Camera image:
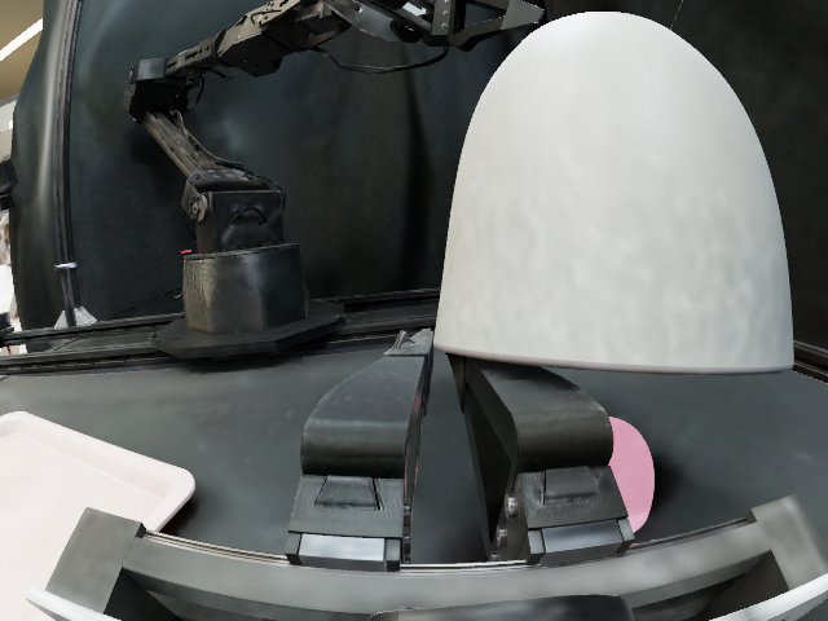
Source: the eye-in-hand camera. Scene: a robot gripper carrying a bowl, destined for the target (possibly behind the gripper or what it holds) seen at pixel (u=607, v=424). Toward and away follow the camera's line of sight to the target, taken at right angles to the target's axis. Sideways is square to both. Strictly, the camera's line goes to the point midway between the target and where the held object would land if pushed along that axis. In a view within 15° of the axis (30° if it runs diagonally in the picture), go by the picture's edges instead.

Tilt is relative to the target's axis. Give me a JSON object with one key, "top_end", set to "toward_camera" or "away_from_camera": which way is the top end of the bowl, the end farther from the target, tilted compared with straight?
{"top_end": "away_from_camera"}
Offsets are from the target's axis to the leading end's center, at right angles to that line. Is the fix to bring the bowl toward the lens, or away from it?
Toward the lens, 2 mm.
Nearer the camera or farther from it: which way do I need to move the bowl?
Nearer the camera.
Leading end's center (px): [613, 357]
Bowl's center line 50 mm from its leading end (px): [615, 213]
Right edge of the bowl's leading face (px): [779, 365]
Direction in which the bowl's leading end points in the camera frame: [-0.06, 1.00, -0.03]
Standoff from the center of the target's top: 24 mm
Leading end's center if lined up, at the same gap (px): [614, 360]
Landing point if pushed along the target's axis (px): [607, 421]
